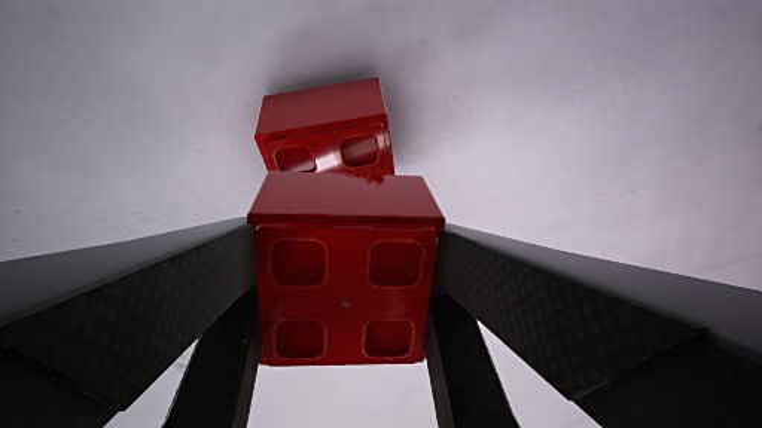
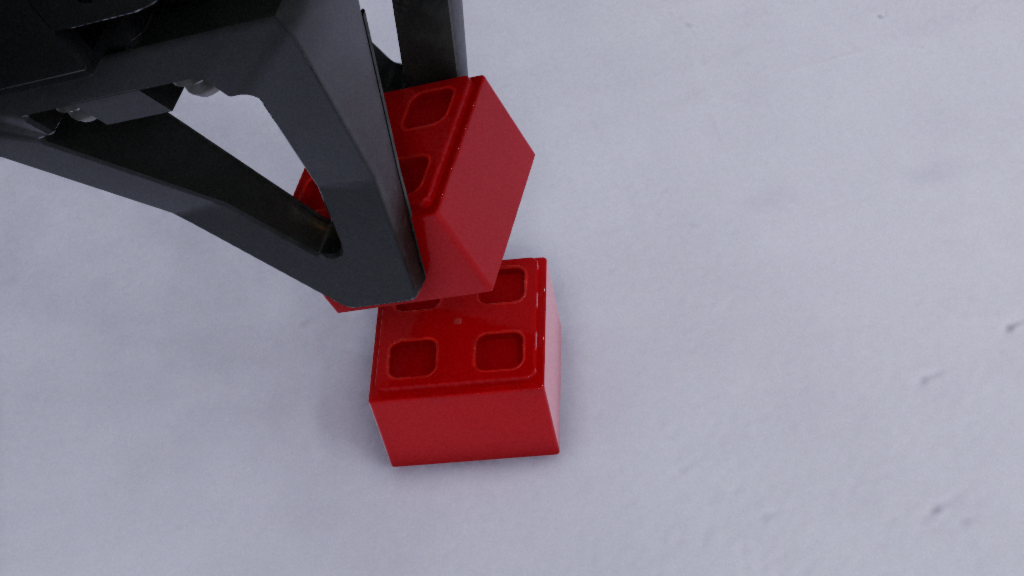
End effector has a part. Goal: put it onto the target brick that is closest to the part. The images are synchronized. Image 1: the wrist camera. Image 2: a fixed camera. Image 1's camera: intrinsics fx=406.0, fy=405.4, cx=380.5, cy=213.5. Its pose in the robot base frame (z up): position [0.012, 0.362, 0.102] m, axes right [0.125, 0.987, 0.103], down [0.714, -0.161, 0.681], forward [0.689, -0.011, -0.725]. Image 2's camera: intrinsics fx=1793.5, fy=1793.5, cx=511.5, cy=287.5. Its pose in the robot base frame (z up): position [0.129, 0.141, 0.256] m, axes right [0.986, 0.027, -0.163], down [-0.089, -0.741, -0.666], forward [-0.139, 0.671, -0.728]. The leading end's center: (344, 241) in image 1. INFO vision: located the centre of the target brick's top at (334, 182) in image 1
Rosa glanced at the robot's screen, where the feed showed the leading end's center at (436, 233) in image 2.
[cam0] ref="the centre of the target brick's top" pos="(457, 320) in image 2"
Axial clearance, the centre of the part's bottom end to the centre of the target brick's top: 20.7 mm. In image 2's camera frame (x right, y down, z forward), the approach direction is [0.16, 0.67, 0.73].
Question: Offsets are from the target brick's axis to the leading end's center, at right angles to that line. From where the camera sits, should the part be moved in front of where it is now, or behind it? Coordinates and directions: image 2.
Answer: in front
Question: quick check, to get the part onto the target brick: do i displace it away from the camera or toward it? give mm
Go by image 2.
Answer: toward the camera, 1.7 mm
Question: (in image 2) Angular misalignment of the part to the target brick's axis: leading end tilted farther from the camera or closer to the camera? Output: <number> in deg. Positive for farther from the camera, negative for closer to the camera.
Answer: -6
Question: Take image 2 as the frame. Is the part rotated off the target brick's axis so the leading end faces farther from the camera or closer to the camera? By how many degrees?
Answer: closer, 6 degrees
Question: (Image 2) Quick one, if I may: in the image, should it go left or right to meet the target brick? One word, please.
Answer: left
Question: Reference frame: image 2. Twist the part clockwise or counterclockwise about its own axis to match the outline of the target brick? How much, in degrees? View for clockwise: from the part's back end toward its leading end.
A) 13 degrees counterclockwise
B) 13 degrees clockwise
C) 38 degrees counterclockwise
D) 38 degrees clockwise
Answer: A
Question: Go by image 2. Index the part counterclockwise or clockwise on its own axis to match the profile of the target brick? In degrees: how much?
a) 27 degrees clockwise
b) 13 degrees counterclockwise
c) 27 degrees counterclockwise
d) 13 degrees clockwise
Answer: b
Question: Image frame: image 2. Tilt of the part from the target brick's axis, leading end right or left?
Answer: right
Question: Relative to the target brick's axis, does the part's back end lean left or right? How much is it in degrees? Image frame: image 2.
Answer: left, 16 degrees
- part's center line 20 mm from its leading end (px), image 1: (346, 300)
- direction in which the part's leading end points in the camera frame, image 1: [-0.09, -0.43, 0.90]
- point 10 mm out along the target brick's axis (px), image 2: (446, 283)
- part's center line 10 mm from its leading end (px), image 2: (408, 193)
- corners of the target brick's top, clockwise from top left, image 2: (385, 269), (538, 254), (535, 376), (372, 389)
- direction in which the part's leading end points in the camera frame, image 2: [0.45, 0.63, 0.63]
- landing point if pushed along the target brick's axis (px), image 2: (459, 312)
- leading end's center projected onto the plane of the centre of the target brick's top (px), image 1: (341, 181)
